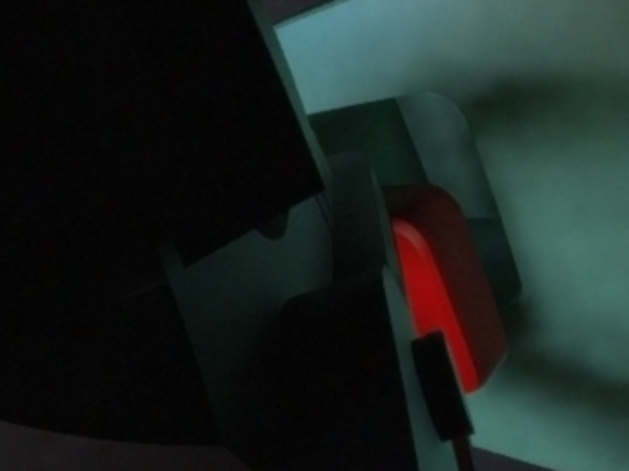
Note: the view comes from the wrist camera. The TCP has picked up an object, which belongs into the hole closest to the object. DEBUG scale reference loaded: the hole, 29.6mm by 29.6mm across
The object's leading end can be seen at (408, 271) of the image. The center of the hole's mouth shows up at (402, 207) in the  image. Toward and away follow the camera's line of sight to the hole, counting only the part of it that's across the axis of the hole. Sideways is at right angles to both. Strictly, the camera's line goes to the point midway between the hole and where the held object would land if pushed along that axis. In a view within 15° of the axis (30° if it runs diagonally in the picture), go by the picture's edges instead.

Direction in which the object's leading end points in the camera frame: [0.66, -0.56, 0.49]
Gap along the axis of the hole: 4.6 mm
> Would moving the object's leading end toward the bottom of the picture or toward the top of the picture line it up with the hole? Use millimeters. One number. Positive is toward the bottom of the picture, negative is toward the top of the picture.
-6.5
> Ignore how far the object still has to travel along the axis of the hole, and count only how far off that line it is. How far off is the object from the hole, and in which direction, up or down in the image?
6.5 mm down
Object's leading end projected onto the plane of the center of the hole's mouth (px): (428, 251)
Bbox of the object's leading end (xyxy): [304, 177, 518, 361]
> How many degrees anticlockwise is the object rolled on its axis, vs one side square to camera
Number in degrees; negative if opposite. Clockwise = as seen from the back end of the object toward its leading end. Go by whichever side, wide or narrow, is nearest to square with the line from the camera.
-34
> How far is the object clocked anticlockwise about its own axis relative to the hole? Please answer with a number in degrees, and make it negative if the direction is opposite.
0
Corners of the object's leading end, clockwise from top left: (304, 188), (456, 177), (518, 361), (374, 336)
